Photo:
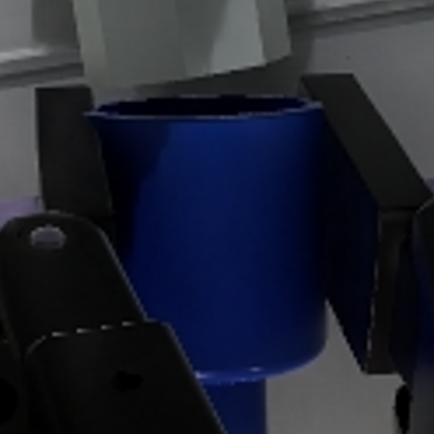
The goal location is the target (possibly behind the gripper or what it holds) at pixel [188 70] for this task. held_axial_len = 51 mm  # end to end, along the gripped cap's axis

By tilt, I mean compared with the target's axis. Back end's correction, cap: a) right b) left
a

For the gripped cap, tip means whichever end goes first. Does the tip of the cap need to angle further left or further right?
Further left

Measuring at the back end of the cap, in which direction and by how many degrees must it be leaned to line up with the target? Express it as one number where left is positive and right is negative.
-7°

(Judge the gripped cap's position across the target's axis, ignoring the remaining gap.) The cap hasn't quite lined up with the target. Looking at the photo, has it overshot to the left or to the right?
It has overshot to the right.
